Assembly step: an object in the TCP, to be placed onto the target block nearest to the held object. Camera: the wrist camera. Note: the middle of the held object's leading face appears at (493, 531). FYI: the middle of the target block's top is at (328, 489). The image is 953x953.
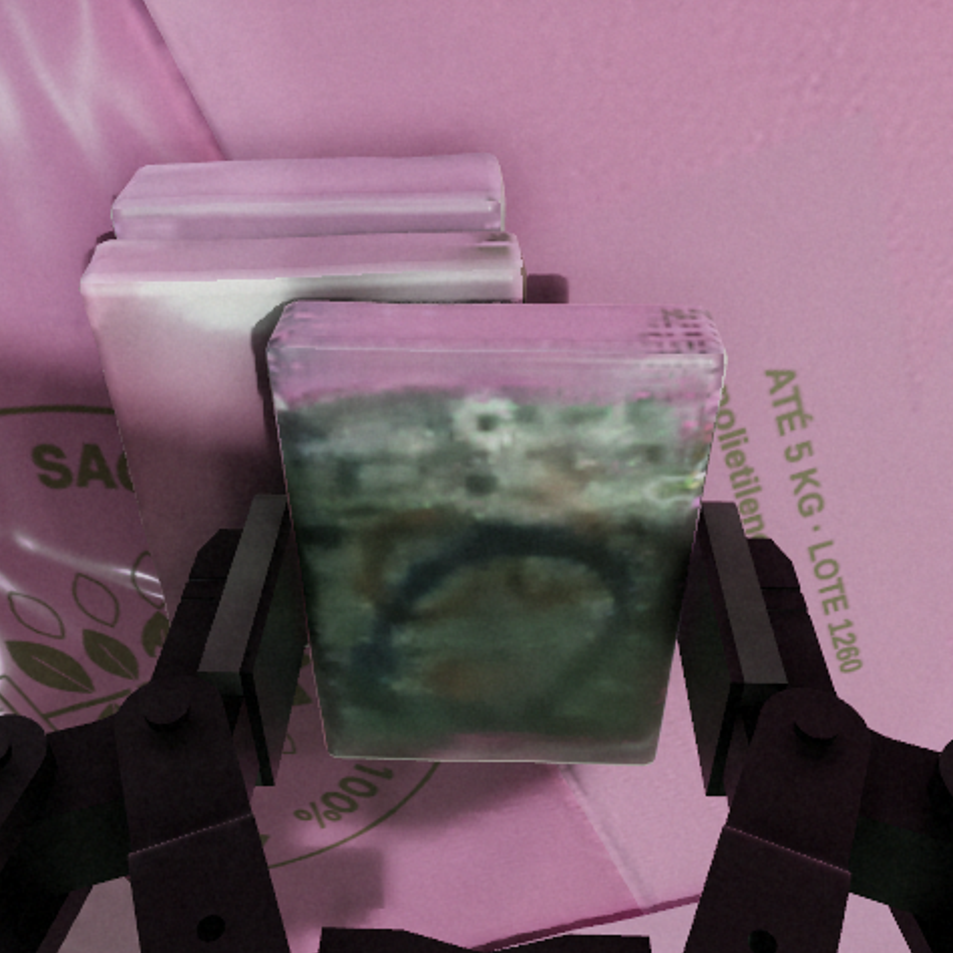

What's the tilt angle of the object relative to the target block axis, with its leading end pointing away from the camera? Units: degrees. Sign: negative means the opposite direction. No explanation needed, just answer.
-1

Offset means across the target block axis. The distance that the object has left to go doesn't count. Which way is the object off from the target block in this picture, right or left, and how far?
Right, 25.4 mm

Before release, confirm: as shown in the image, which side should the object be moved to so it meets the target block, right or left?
Left

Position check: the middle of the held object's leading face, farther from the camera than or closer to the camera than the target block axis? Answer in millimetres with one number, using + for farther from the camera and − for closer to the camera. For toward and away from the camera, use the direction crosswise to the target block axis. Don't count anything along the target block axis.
5.1

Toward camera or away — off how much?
5.1 mm away from the camera.

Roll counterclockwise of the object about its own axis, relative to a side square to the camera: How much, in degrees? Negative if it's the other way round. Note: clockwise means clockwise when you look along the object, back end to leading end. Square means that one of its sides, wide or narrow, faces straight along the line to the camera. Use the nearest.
0

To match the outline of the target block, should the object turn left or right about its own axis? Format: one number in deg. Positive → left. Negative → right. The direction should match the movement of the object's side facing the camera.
1

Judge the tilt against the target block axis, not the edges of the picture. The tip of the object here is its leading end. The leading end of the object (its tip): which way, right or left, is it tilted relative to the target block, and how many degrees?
Right, 4°

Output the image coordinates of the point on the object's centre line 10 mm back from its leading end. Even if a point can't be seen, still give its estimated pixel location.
(492, 576)

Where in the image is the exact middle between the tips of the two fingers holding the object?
(492, 554)

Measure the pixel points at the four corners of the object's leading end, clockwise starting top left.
(282, 295), (711, 299), (648, 705), (336, 698)

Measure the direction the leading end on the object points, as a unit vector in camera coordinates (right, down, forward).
[0.03, -0.62, 0.79]

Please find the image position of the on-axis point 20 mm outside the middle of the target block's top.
(318, 578)

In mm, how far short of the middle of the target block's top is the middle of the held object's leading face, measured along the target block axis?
3.8 mm

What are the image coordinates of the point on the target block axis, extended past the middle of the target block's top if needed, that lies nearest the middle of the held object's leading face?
(326, 504)

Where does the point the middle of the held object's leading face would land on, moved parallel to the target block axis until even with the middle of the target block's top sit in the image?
(492, 516)
